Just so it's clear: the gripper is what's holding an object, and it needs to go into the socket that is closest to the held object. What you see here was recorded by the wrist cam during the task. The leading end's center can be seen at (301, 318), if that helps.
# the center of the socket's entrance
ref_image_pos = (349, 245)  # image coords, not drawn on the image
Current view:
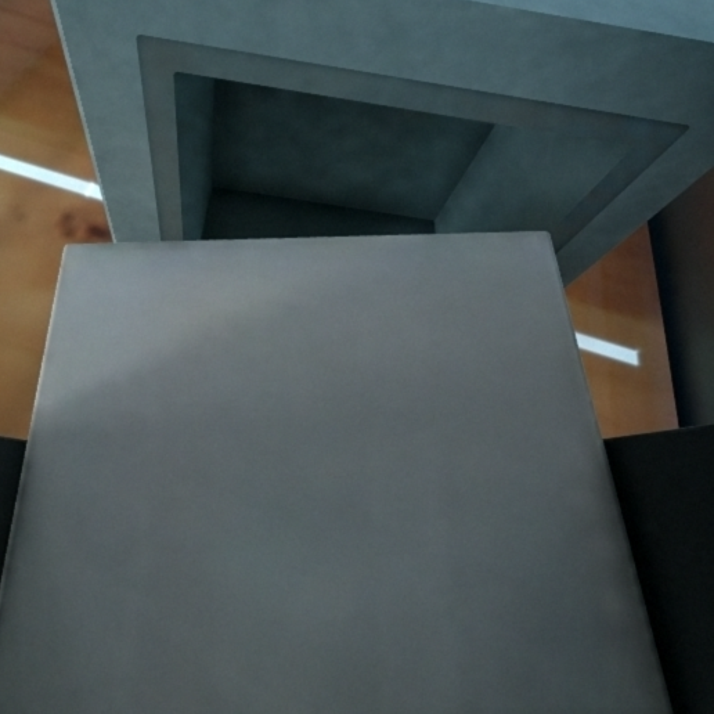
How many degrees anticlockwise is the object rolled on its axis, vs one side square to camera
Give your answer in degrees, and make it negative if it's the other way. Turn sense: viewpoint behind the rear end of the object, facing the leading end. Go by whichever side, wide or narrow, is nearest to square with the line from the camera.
0
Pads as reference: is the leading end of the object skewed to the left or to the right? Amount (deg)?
0°
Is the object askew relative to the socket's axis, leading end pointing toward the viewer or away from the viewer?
Toward
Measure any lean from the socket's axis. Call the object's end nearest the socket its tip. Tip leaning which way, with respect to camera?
Toward the camera.
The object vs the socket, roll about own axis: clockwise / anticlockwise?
Anticlockwise
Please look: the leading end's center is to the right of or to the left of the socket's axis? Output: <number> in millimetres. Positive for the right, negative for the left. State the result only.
-7.7
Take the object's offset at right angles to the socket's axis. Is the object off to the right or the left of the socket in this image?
The left
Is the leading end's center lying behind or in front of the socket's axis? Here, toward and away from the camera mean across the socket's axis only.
Behind
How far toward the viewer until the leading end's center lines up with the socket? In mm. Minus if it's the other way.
+3.9
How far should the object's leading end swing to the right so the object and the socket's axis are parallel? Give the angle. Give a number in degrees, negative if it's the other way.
+5
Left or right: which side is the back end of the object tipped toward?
Right
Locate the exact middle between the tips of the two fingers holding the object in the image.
(297, 481)
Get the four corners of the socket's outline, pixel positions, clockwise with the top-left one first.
(173, 70), (634, 146), (444, 339), (186, 302)
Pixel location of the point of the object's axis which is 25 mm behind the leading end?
(305, 472)
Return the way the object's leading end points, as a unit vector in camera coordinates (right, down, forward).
[0.00, -0.91, 0.42]
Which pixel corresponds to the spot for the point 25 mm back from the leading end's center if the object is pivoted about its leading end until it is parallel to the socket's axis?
(289, 469)
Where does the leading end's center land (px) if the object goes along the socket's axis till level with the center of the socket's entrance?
(306, 255)
